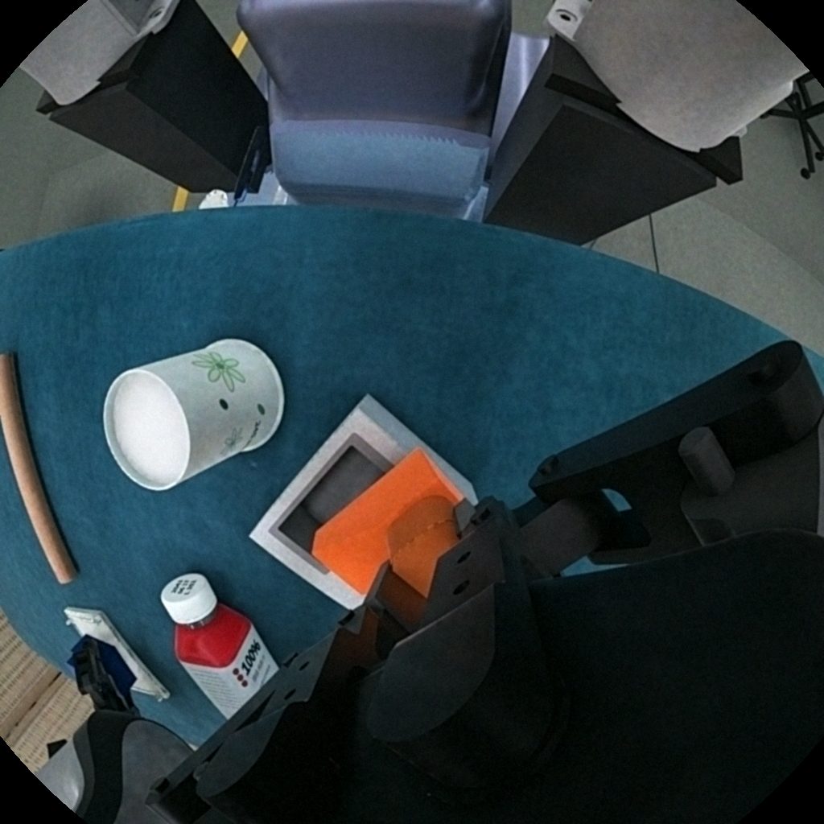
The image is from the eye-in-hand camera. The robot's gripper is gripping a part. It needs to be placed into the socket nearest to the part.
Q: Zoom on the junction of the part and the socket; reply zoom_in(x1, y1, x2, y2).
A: zoom_in(270, 310, 660, 700)
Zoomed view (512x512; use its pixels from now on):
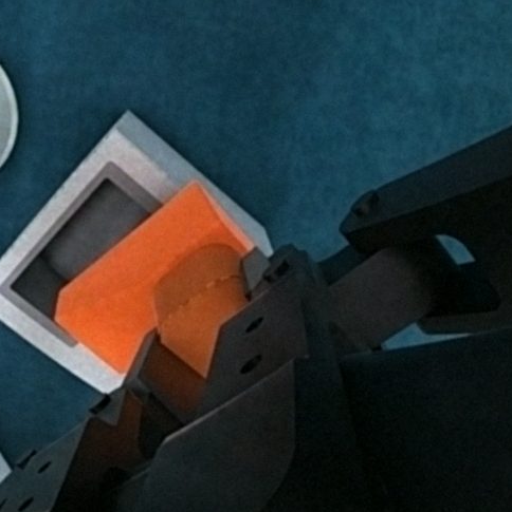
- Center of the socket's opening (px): (88, 264)
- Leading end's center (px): (154, 269)
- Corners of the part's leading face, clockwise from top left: (58, 292), (195, 179), (251, 242), (119, 346)
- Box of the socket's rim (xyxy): [8, 176, 178, 337]
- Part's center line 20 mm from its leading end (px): (160, 297)
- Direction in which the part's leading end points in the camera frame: [-0.15, -0.18, 0.97]
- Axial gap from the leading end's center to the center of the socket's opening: 14.8 mm
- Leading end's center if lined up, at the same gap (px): (80, 283)
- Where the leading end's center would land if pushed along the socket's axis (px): (157, 250)
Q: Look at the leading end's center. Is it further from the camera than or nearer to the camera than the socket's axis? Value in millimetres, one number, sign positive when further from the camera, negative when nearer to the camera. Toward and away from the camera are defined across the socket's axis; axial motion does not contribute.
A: -14.4
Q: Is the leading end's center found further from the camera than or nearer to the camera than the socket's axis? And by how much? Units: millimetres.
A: 14.4 mm nearer
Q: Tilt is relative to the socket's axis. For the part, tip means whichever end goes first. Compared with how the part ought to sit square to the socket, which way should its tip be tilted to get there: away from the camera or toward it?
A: Toward it
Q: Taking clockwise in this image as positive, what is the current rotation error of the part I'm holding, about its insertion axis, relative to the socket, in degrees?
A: +8°
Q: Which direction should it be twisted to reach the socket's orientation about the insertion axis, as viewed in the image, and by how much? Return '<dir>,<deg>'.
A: counterclockwise,8
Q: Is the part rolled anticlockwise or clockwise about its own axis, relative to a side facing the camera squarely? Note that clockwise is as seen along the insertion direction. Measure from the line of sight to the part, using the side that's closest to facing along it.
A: Anticlockwise
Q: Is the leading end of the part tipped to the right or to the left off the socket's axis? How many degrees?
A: 8° left
